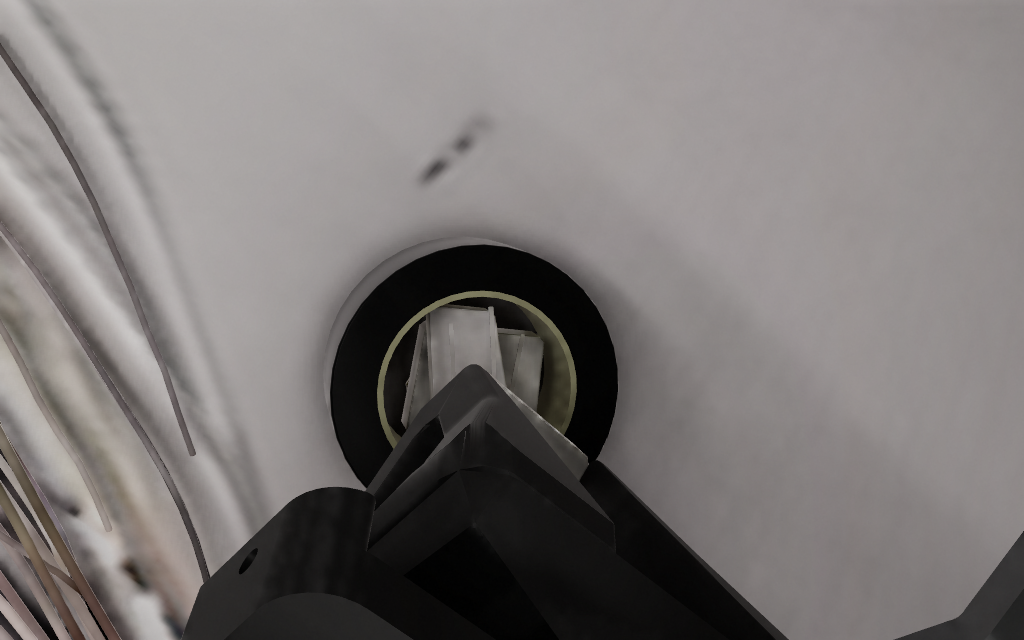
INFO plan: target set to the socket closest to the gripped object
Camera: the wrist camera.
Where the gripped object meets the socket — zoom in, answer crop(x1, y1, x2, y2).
crop(260, 80, 770, 590)
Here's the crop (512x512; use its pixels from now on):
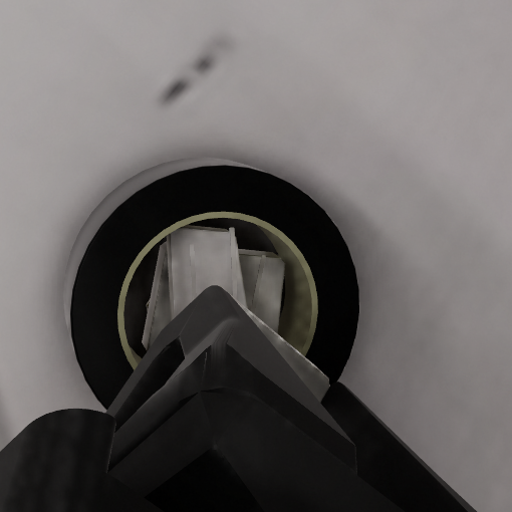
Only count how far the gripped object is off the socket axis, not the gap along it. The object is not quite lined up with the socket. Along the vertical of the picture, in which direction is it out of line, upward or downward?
Downward
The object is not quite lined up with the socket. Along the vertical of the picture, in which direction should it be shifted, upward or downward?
Upward
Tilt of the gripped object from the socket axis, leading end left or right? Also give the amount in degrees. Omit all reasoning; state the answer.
left, 2°
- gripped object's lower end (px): (239, 374)
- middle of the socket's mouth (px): (219, 313)
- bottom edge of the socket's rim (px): (220, 406)
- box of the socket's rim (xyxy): [123, 218, 312, 405]
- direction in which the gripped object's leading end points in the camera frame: [-0.26, -0.19, 0.95]
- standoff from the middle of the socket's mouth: 17.0 mm
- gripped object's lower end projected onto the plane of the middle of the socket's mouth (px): (220, 351)
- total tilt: 3°
